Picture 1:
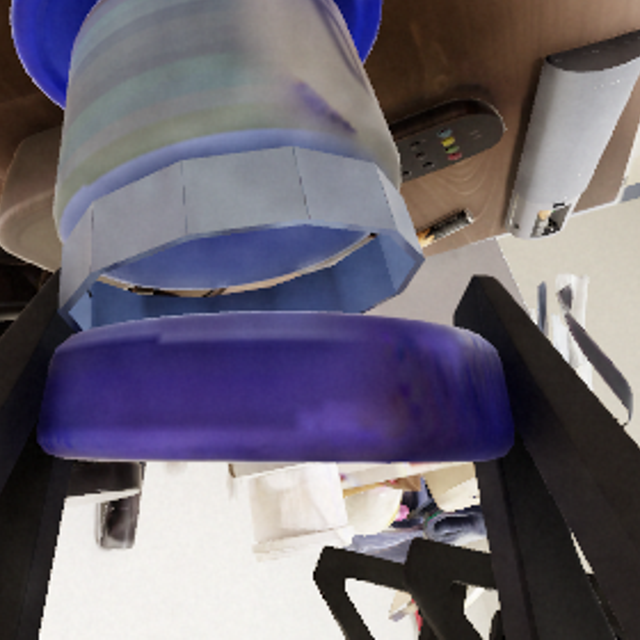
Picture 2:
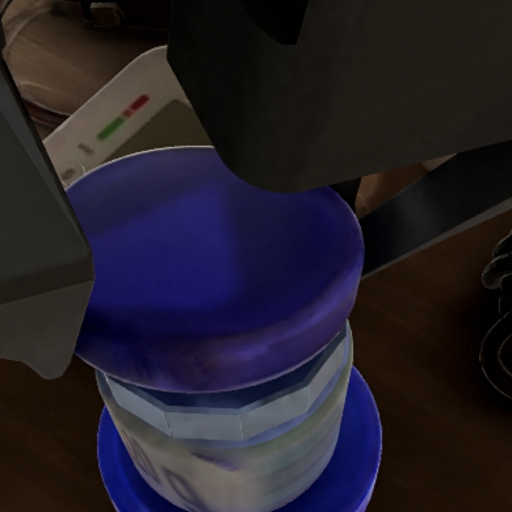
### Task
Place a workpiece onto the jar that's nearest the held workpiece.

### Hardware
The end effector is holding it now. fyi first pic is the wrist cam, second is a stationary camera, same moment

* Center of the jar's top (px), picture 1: (247, 301)
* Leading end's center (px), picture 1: (275, 343)
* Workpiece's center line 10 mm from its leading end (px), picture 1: (276, 424)
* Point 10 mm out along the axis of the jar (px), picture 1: (257, 374)
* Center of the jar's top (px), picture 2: (216, 301)
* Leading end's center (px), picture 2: (198, 286)
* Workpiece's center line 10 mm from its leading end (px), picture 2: (198, 243)
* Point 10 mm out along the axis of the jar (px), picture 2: (212, 267)
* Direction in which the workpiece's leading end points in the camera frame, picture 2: [-0.05, 0.61, 0.79]
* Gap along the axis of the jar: 6.4 mm
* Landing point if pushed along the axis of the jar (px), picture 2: (202, 307)
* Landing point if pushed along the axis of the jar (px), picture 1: (268, 298)
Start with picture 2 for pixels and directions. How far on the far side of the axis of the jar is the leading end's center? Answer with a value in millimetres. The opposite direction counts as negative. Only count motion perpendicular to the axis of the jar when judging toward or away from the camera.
-1.1
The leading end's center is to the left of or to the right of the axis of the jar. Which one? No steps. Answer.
Left
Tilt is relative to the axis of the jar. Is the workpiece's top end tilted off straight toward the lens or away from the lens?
Away from the lens, 10 degrees.
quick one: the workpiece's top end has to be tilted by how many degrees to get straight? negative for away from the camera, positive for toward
+10°
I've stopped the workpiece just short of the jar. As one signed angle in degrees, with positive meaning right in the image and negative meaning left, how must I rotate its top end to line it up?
-7°
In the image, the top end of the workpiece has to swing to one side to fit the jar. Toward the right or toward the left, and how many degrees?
Toward the left, 7°
